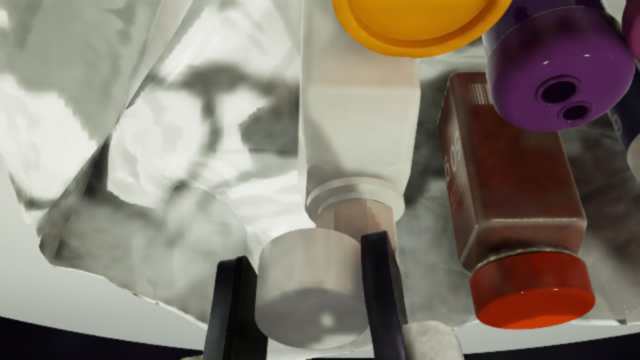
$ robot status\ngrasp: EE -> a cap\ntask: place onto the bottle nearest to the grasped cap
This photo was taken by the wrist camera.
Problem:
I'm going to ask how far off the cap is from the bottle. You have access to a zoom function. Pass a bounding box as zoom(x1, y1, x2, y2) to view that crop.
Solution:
zoom(190, 100, 450, 360)
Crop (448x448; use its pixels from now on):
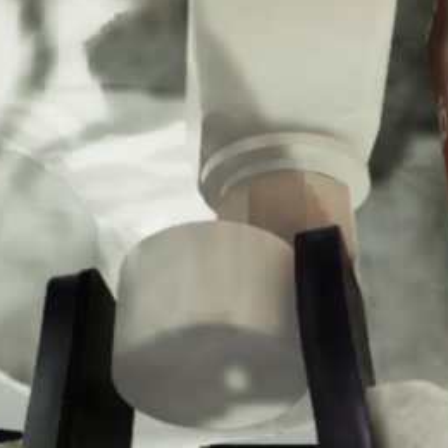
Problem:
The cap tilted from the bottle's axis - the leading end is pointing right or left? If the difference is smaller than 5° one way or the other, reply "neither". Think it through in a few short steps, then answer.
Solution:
Leading end at (212, 282)
10 mm back along its center line: (212, 335)
If it were straight, that would be at (212, 342)
The difference has a component of 0.4 px right
At about 6.51 px/mm, that's 0.4 / 6.51 = 0.1 mm
Its tail end leans asin(0.1 / 10) = 1° that way, so its leading end points left
Answer: neither
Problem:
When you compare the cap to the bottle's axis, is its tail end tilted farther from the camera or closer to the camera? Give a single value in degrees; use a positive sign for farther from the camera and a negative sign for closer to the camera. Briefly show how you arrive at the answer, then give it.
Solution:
Leading end at (212, 282)
10 mm back along its center line: (212, 335)
If it were straight, that would be at (212, 342)
The difference has a component of 5.3 px closer to the camera
At about 2.47 px/mm, that's 5.3 / 2.47 = 2.1 mm
Its tail end leans asin(2.1 / 10) = 12° that way, so its leading end points farther from the camera
Answer: -12
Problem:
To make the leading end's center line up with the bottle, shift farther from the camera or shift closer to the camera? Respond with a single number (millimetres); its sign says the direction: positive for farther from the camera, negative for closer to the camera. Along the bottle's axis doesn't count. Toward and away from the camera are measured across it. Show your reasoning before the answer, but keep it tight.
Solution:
Leading end at (212, 282), bottle at (289, 279)
Gap along the axis ≈ 3.9 mm
Pushed straight on, it lands at (212, 260)
Its miss has a component of 20.9 px closer to the camera
Scale that way ≈ 2.63 px/mm
Offset = 20.9 / 2.63 = 7.9 mm
Answer: 7.9
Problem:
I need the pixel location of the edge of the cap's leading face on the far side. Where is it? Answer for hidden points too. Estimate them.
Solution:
(216, 336)
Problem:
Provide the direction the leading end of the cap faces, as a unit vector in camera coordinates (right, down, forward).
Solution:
[0.00, -0.69, 0.72]
